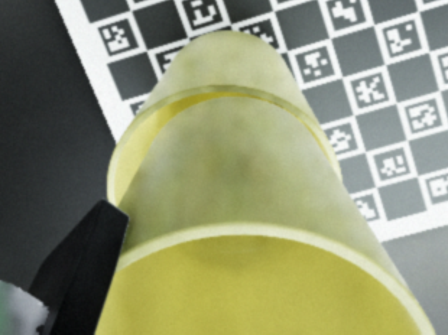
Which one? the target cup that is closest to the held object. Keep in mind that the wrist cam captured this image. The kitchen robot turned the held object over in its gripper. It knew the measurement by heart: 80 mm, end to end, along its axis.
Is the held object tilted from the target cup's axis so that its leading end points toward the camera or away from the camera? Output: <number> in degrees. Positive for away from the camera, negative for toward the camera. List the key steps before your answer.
Leading end at (234, 178)
50 mm back along its center line: (237, 290)
If it were straight, that would be at (232, 298)
The difference has a component of 7.9 px toward the camera
At about 3.45 px/mm, that's 7.9 / 3.45 = 2.3 mm
Its tail end leans asin(2.3 / 50) = 3° that way, so its leading end points away from the camera
=> 3
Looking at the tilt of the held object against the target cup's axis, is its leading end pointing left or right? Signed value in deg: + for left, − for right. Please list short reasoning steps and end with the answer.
Leading end at (234, 178)
50 mm back along its center line: (237, 290)
If it were straight, that would be at (232, 298)
The difference has a component of 5.3 px right
At about 4.19 px/mm, that's 5.3 / 4.19 = 1.3 mm
Its tail end leans asin(1.3 / 50) = 1° that way, so its leading end points left
=> 1
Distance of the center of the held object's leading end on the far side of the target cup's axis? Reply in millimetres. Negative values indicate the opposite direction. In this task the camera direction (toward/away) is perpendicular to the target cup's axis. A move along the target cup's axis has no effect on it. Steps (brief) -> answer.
Leading end at (234, 178), target cup at (224, 193)
Gap along the axis ≈ 4.8 mm
Pushed straight in, it lands at (234, 170)
Its miss has a component of 23.3 px toward the camera
Scale that way ≈ 2.66 px/mm
Offset = 23.3 / 2.66 = 8.8 mm
=> -8.8
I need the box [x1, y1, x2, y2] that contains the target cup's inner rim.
[114, 92, 334, 284]
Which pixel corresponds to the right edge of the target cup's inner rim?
(335, 197)
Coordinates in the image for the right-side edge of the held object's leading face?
(324, 180)
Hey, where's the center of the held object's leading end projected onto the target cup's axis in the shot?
(223, 202)
